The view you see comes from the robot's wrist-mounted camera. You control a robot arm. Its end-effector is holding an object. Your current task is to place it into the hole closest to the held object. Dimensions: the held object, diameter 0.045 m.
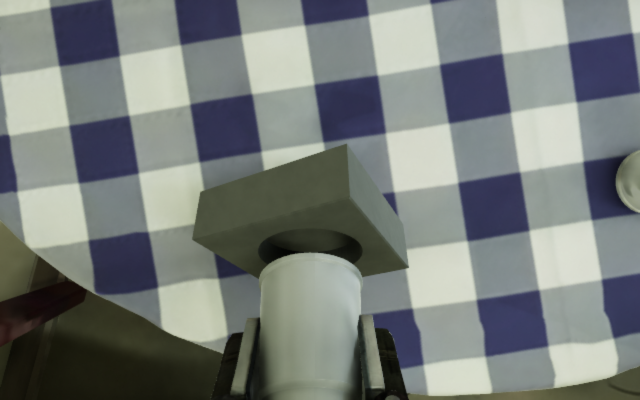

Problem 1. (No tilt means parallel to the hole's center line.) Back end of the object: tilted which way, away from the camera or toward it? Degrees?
Toward the camera, 10°
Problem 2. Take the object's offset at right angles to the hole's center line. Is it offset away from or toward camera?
Toward
